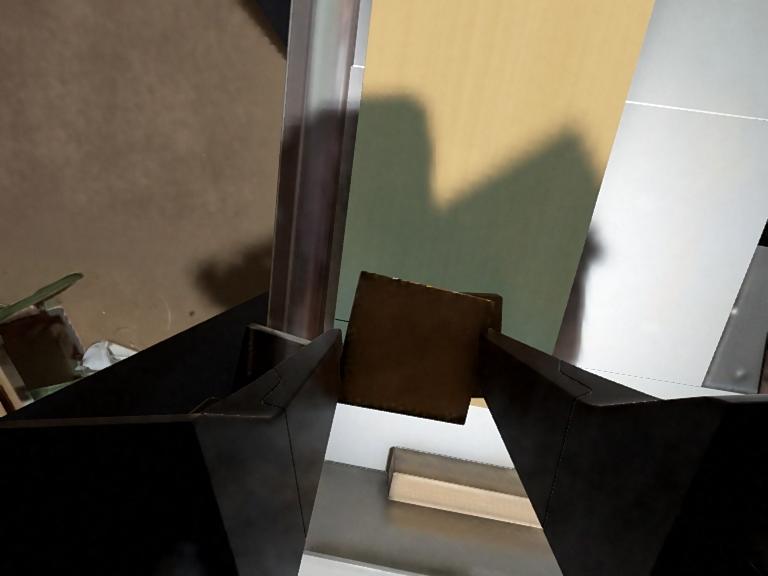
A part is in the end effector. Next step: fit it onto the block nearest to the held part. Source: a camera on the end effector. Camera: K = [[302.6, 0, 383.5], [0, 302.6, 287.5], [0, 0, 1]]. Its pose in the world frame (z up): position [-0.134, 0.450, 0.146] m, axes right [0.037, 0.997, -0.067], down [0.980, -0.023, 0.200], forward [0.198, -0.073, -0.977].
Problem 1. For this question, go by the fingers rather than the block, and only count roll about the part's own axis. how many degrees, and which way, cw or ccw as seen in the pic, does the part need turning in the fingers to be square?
15° ccw
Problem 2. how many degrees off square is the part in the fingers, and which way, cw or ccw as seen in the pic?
15° cw
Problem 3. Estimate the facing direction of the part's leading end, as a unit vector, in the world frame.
[-0.02, -0.07, -1.00]
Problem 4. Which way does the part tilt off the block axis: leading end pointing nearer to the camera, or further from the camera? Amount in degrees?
nearer, 2 degrees
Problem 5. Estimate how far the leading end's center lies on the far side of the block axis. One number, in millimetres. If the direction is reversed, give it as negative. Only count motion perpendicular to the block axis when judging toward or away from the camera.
-8.2
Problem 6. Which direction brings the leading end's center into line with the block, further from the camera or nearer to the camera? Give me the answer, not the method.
further
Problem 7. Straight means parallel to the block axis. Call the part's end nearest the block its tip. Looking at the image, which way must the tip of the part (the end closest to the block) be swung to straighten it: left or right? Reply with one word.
right
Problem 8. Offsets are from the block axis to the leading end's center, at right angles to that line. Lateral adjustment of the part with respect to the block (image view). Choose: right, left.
Right
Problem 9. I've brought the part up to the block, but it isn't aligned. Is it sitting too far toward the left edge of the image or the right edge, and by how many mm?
The left edge, 13.7 mm
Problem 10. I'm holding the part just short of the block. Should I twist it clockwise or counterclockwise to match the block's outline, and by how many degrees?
Counterclockwise, 15 degrees.
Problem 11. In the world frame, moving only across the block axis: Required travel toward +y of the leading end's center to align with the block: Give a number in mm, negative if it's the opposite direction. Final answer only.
14.8
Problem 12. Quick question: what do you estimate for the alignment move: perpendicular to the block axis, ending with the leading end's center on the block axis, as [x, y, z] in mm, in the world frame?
[6.1, 14.8, 0.0]
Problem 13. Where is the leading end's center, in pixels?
x=405, y=340
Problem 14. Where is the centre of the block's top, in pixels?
x=442, y=347
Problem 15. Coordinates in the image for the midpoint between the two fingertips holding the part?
x=398, y=340
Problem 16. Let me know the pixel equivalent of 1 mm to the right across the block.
2.5
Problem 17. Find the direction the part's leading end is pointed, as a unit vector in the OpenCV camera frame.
[0.00, -0.22, 0.98]
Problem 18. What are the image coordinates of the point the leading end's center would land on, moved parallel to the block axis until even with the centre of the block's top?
x=405, y=333
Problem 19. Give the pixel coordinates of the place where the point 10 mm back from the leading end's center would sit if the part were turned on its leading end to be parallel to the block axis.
x=405, y=350
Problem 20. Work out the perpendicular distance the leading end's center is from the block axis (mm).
16.0 mm
